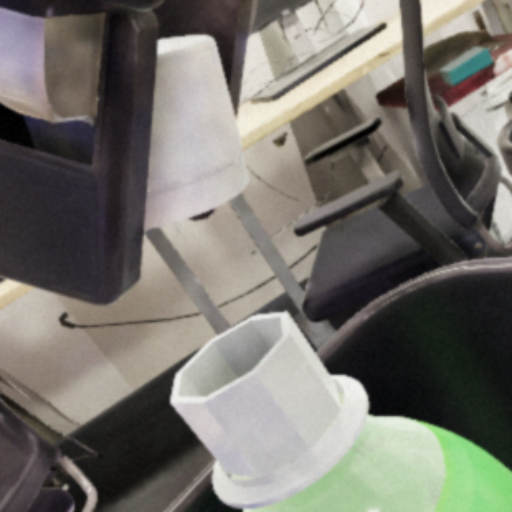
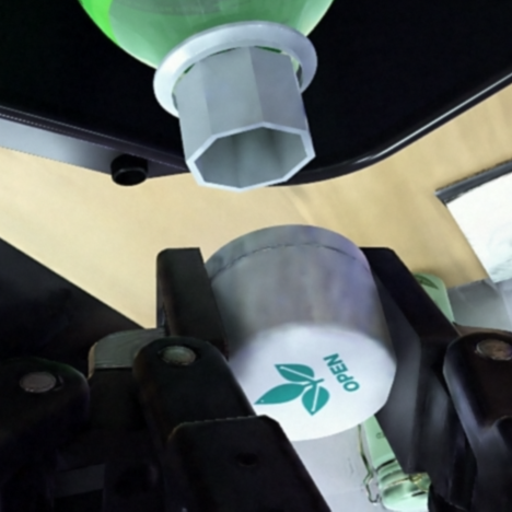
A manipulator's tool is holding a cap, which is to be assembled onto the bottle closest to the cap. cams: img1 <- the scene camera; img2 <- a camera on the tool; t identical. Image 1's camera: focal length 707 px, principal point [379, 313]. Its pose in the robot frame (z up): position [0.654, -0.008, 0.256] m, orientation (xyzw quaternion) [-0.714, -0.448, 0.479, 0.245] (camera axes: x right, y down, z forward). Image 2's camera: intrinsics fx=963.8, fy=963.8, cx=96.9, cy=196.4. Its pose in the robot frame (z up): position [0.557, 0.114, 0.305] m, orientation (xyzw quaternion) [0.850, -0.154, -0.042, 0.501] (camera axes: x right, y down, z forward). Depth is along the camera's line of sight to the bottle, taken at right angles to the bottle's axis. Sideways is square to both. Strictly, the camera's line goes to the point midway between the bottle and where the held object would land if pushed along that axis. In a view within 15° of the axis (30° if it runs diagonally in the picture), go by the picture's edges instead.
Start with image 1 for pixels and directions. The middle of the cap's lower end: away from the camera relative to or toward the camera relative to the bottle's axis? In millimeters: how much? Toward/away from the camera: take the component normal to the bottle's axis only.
2.6 mm toward
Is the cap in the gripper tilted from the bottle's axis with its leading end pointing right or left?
Left
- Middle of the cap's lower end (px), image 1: [152, 200]
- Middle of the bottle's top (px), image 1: [230, 355]
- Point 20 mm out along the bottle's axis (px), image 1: [159, 259]
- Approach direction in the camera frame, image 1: [0.46, 0.78, 0.42]
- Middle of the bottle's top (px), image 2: [250, 159]
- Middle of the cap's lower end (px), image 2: [280, 287]
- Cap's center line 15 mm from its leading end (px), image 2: [295, 357]
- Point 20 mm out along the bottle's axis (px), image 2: [269, 255]
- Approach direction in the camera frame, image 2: [-0.08, -0.87, 0.49]
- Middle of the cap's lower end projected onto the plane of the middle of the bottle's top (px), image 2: [252, 144]
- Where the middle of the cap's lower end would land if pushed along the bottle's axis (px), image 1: [255, 344]
